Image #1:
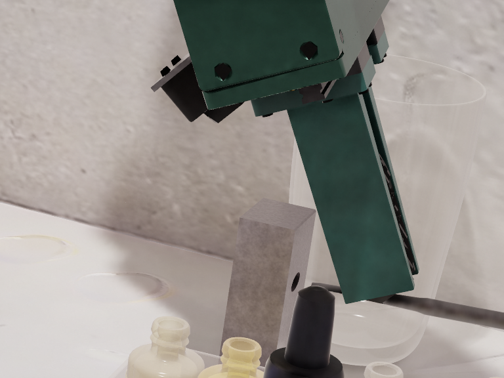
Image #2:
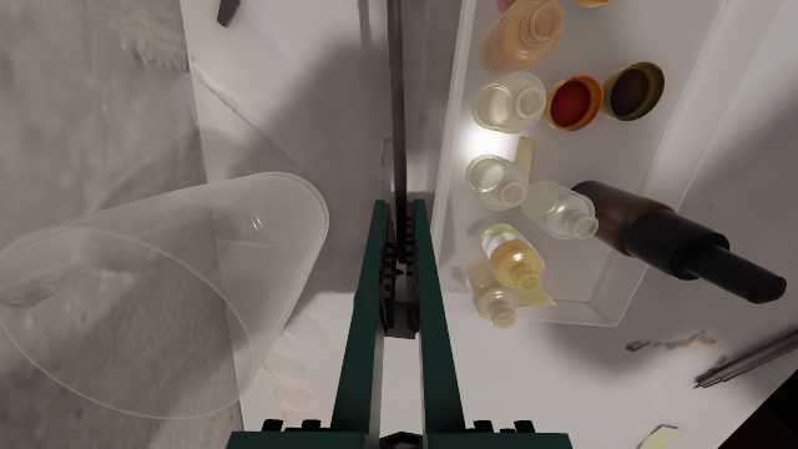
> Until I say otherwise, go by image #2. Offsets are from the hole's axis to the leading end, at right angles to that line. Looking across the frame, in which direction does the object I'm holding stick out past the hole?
To the right.

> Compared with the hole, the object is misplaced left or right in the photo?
Right

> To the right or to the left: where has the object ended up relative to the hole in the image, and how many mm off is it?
To the right, 4 mm

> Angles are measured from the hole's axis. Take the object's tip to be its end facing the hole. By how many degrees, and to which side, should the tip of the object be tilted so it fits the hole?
7° to the left

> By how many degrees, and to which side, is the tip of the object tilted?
7° to the right

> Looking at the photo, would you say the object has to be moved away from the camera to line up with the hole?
Yes

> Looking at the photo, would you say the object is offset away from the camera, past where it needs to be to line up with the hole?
No
